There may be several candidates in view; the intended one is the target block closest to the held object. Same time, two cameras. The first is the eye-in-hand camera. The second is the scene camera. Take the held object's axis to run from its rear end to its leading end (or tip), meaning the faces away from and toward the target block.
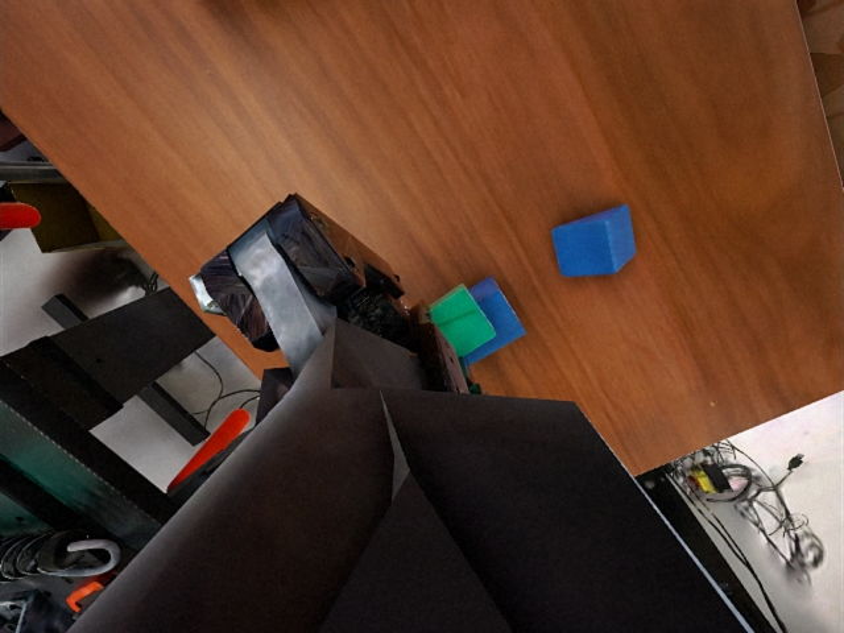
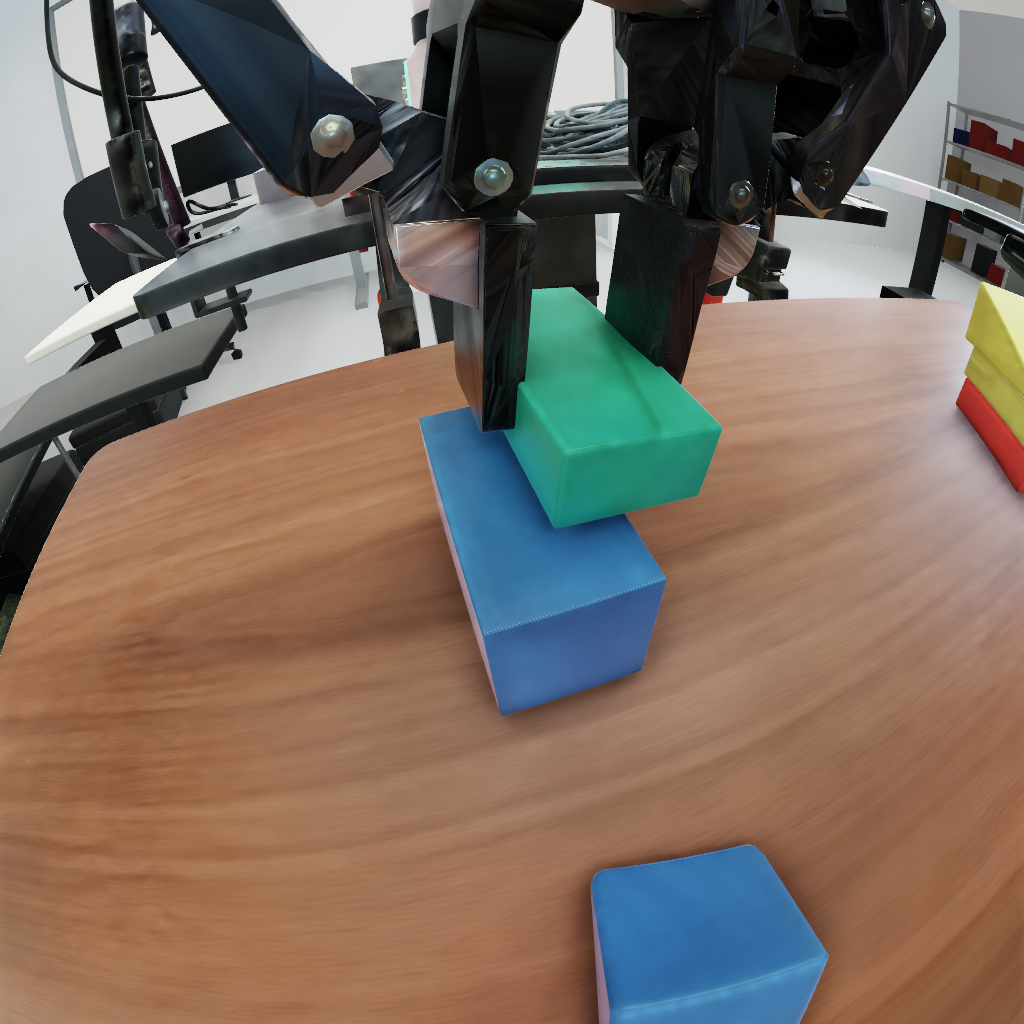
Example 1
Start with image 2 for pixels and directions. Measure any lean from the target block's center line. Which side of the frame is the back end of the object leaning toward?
Right
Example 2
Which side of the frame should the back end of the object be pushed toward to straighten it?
Left
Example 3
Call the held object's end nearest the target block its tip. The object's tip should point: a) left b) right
b
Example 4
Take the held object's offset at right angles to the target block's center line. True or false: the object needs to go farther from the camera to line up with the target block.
False
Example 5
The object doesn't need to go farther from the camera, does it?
No, it doesn't.
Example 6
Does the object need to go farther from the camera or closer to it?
Closer to the camera, by 16.5 mm.
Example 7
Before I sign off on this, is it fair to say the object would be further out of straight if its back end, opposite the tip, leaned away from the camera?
No
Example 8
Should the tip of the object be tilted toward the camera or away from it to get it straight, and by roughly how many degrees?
Toward the camera, 2°
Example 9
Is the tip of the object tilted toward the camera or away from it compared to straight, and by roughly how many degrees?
Away from the camera, 2°
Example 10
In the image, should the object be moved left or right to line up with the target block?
Left
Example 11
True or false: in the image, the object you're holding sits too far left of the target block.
False
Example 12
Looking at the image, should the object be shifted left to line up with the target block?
Yes
